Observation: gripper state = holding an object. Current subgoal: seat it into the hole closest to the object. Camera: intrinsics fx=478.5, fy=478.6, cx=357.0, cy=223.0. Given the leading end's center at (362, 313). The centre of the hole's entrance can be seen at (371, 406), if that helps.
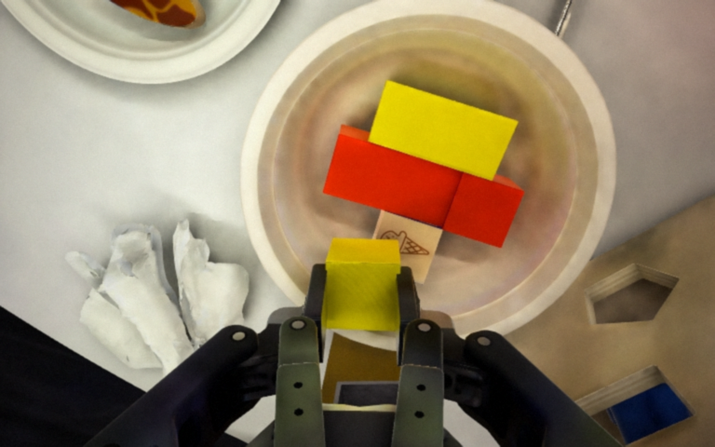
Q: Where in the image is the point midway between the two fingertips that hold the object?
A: (362, 285)
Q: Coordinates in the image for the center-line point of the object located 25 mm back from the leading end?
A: (363, 260)
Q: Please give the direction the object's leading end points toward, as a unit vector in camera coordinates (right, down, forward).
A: [-0.02, 0.96, 0.29]
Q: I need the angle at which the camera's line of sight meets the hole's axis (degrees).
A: 49 deg
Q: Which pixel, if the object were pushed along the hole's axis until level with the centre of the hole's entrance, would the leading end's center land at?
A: (369, 400)
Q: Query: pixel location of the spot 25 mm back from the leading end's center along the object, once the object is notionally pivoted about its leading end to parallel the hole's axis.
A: (358, 262)
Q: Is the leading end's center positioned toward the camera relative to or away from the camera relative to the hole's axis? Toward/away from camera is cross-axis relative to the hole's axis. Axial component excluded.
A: away
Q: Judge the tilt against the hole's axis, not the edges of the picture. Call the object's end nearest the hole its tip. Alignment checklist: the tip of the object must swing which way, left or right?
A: right
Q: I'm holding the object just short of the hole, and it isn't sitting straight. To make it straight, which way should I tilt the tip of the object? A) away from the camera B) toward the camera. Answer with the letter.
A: A
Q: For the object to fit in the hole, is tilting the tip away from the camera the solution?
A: Yes
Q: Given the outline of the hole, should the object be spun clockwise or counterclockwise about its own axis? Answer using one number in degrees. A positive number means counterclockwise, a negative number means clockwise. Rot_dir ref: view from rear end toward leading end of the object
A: -2
